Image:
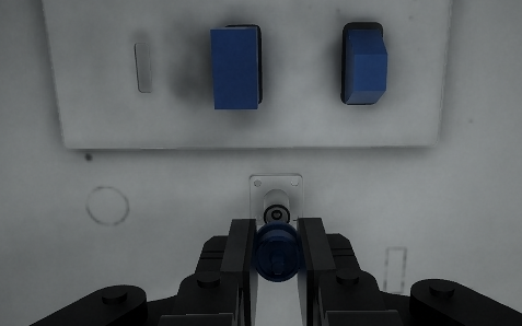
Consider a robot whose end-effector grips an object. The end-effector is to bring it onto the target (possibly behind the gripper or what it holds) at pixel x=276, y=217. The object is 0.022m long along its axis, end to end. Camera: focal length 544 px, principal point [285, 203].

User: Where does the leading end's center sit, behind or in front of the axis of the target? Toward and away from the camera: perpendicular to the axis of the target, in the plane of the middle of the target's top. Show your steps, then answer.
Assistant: Leading end at [277, 243], target at [276, 217]
Gap along the axis ≈ 7.9 mm
Pushed straight on, it lands at [276, 233]
Its miss has a component of 15.9 px away from the viewer
Scale that way ≈ 2.98 px/mm
Offset = 15.9 / 2.98 = 5.3 mm
=> Behind
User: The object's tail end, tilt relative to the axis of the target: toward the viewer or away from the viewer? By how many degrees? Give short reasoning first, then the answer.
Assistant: If it were straight, the object would be seen about 24° from end-on
It's seen about 16° from end-on
Its tail end leans 24 - 16 = 8° toward the viewer, so its leading end points away from the viewer
=> 8 degrees toward
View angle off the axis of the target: 22 degrees
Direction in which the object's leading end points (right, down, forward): [-0.02, -0.21, 0.98]
